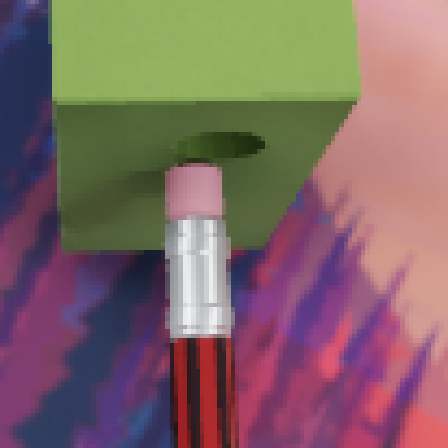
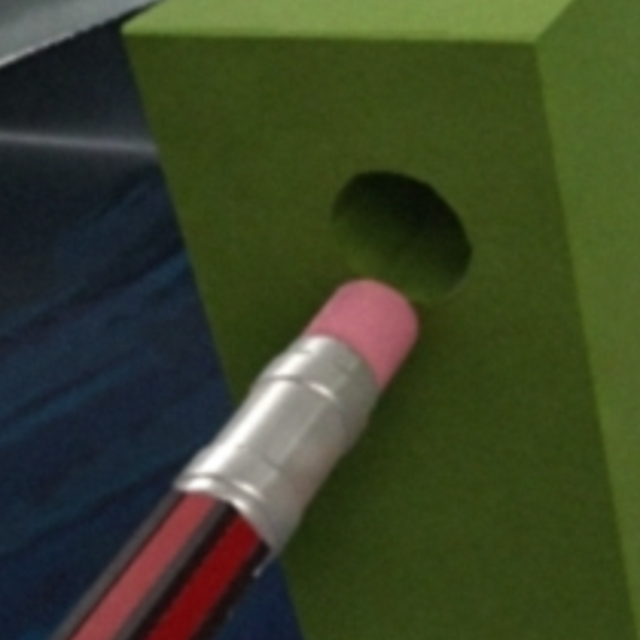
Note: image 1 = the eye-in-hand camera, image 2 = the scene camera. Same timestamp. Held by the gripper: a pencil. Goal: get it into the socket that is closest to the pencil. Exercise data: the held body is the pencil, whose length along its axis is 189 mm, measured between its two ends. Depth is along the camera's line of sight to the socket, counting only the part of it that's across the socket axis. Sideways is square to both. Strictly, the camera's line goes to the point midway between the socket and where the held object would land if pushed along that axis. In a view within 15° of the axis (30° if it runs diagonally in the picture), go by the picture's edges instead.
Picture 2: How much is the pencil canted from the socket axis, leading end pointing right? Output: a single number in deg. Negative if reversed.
-2
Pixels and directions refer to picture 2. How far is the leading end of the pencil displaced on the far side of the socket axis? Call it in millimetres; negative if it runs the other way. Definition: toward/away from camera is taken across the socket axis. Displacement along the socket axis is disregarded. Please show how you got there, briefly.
Picture 2: leading end at [379, 312], socket at [400, 238]
Picture 1: leading end at [193, 168], socket at [219, 146]
Let g be the gap along the axis, d the offset away from picture 2's camera, and s the offset to the right in picture 2
s ≈ 2.5 mm
In picture 2 it looks 5.2 mm out along the axis: 0.7 g + 0.71 d - 0.01 s = 5.2
In picture 1 it looks 2.6 mm out along the axis: 0.95 g + 0.19 d + 0.23 s = 2.6
Solving: g = 0.8 mm, d = 6.5 mm
So: 6.5
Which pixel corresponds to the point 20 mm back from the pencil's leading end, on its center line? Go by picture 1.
[200, 323]
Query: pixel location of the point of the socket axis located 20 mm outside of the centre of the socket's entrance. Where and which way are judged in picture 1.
[227, 305]
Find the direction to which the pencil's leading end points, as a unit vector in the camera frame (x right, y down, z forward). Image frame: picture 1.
[-0.04, -0.98, 0.20]
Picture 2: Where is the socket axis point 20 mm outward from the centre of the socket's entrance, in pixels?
[247, 414]
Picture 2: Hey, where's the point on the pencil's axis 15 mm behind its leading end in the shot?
[274, 454]
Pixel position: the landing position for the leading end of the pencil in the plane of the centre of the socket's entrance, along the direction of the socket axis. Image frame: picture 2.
[385, 305]
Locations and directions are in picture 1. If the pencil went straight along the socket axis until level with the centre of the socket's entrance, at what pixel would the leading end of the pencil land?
[193, 161]
